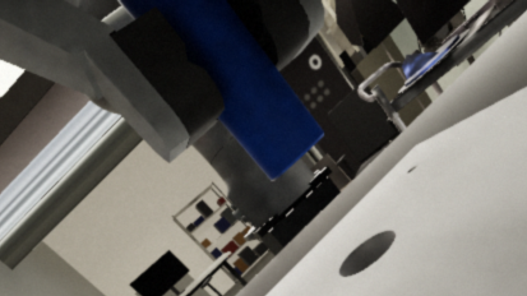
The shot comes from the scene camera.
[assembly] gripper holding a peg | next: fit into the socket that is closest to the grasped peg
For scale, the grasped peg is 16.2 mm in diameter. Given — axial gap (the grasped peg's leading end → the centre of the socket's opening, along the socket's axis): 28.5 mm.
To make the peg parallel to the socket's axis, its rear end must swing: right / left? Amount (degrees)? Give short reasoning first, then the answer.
Bottom at [298, 158]
30 mm back along its center line: [204, 40]
If it were straight, that would be at [205, 43]
The difference has a component of 0.5 px right
At about 5.01 px/mm, that's 0.5 / 5.01 = 0.1 mm
Its rear end leans asin(0.1 / 30) = 0° that way
Final answer: 0 deg

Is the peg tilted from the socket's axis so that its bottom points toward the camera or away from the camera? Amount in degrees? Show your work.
If it were straight, the peg would be seen about 91° from end-on
It's seen about 89° from end-on
Its rear end leans 91 - 89 = 2° toward the camera, so its bottom points away from the camera
Final answer: 2 deg away

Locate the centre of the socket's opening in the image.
[365, 252]

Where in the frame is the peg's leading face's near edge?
[299, 159]

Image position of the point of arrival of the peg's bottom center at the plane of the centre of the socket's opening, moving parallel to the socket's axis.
[370, 248]
